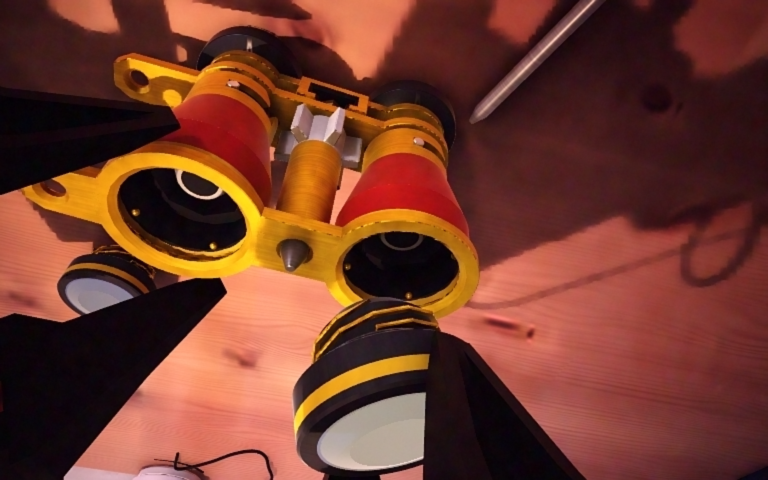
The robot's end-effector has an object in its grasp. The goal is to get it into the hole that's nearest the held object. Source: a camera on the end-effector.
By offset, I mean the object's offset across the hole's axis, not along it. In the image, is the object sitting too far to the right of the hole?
No
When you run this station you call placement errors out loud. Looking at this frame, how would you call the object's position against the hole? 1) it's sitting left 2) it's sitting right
1
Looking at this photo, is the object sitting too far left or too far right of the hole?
It's sitting too far left.
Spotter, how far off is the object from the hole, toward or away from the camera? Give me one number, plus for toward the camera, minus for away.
+4.4 mm
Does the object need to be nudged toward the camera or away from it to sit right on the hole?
Away from it
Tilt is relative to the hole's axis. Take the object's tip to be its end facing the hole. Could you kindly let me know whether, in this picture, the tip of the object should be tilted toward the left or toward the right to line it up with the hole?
The tip should be tilted toward the right.
